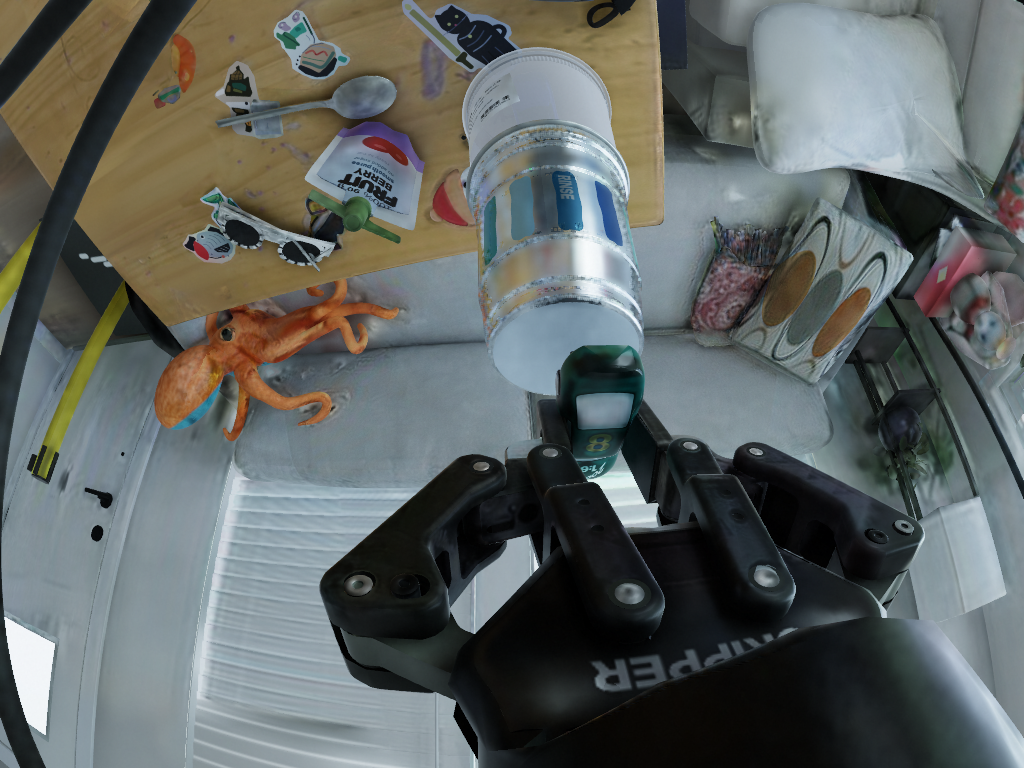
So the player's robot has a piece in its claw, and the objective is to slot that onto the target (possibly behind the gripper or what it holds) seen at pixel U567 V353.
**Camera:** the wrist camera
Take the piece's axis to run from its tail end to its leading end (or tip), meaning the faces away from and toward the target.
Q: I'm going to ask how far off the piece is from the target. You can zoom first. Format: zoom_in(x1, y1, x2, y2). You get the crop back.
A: zoom_in(400, 210, 690, 500)
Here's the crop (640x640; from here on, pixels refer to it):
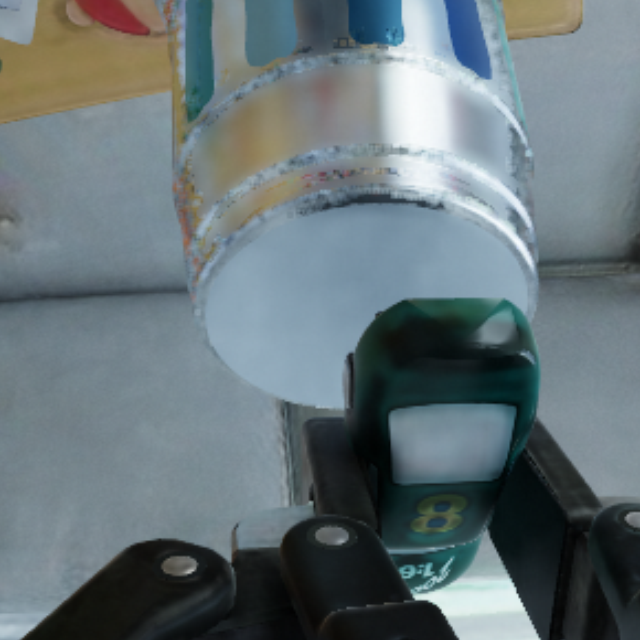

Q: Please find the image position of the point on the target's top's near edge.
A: (351, 195)

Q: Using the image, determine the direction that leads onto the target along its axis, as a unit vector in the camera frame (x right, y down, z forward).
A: [-0.01, -0.82, 0.58]

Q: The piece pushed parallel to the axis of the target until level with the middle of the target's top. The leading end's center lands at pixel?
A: (395, 285)

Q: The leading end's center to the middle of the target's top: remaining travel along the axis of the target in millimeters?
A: 32 mm

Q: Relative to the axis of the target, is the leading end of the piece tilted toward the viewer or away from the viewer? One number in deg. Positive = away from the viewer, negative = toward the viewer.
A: 1

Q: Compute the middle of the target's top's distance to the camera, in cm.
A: 20.1 cm

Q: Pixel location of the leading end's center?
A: (414, 436)

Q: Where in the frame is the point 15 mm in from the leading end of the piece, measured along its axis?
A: (425, 516)

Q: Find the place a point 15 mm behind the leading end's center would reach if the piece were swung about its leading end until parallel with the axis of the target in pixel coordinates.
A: (423, 517)

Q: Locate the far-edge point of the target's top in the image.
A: (381, 412)

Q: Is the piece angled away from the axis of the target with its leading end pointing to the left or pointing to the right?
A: left

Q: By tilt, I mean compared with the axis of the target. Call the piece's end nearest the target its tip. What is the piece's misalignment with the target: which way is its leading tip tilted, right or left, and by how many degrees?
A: Left, 2 degrees

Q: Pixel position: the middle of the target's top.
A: (368, 317)

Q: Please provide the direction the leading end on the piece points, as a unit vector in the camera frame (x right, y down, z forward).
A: [-0.04, -0.80, 0.59]

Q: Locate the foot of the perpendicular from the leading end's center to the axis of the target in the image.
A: (383, 466)

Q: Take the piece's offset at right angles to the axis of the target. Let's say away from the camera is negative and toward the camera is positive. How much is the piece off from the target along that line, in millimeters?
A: +8 mm
